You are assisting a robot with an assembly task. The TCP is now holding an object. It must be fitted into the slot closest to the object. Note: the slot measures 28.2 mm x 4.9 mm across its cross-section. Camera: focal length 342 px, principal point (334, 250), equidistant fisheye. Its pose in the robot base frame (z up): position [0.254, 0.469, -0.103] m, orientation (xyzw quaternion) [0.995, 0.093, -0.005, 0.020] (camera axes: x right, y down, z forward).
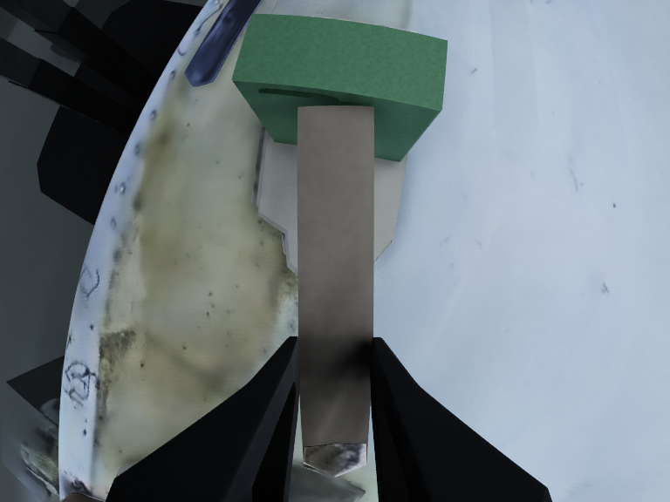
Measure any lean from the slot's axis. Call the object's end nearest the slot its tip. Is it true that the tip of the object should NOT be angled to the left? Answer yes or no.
yes
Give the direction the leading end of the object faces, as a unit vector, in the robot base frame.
[-0.18, 0.98, 0.02]
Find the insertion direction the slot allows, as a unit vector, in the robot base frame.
[-0.02, 1.00, 0.00]
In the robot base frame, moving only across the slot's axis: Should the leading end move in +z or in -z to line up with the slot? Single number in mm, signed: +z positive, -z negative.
0
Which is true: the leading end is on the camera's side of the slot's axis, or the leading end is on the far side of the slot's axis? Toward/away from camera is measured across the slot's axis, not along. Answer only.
camera's side
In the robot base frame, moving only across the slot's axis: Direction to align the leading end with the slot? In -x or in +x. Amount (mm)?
14 mm -x
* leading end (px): (335, 106)
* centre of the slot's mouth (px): (296, 93)
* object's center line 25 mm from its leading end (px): (335, 179)
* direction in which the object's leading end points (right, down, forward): [0.00, -1.00, -0.06]
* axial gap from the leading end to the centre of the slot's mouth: 3 mm
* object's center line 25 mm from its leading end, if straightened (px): (322, 178)
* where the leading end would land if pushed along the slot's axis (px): (337, 98)
